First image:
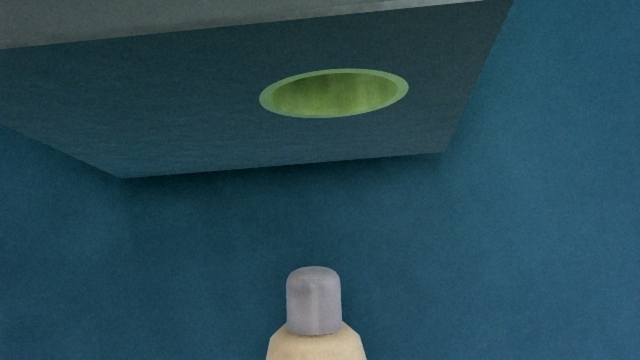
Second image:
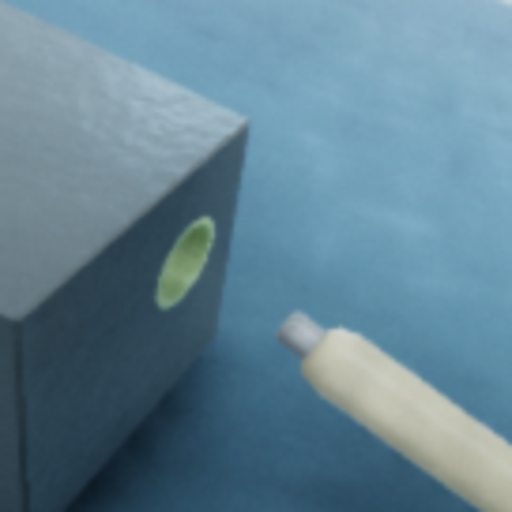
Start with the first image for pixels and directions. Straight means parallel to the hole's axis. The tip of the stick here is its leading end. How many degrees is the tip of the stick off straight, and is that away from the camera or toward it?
14°, toward the camera

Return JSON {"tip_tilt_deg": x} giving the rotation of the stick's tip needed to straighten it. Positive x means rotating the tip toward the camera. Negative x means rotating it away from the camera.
{"tip_tilt_deg": -14}

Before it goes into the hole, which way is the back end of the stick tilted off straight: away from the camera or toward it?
The back end is tilted 14° away from the camera.

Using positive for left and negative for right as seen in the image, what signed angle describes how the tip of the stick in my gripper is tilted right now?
-2°

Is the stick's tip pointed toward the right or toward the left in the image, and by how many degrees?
Toward the right, 2°

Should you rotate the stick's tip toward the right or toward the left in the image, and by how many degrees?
Toward the left, 2°

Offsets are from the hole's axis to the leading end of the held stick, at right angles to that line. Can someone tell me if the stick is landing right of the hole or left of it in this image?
It's landing left of it.

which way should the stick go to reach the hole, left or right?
right
